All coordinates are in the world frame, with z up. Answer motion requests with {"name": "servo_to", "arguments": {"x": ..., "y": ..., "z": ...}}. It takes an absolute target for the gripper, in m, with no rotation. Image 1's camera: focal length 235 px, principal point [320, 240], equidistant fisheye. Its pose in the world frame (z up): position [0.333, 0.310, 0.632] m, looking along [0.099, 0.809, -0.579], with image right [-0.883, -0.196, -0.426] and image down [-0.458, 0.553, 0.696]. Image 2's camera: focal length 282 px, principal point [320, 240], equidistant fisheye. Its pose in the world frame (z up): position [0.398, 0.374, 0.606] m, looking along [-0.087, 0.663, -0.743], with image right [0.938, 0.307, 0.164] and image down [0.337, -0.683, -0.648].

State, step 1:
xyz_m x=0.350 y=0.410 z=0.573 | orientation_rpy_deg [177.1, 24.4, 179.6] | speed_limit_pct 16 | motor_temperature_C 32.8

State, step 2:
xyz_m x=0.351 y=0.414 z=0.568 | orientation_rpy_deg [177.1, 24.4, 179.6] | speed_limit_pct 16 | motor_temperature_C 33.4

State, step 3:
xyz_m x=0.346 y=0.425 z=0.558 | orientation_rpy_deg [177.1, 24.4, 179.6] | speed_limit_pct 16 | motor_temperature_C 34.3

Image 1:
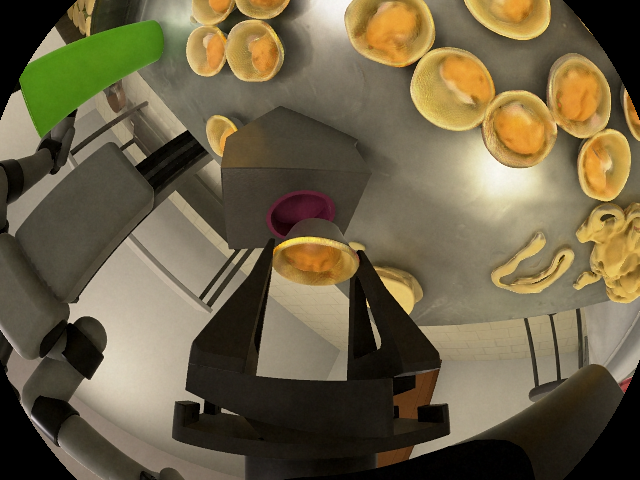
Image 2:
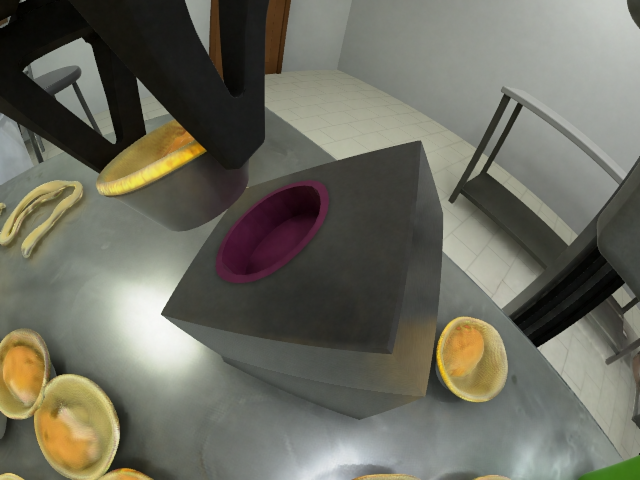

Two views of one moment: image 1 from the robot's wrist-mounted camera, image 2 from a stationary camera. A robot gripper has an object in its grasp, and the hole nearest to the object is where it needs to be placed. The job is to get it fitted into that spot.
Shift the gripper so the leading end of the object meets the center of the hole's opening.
{"name": "servo_to", "arguments": {"x": 0.363, "y": 0.437, "z": 0.542}}

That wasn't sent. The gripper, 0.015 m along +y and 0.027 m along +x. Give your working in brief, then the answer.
Now at x=0.346 y=0.425 z=0.558
Move by x=0.027 y=0.015 z=0.000
x: 0.346 + 0.027 = 0.373
y: 0.425 + 0.015 = 0.440
z: 0.558 + 0.000 = 0.558
Final answer: {"name": "servo_to", "arguments": {"x": 0.373, "y": 0.440, "z": 0.558}}
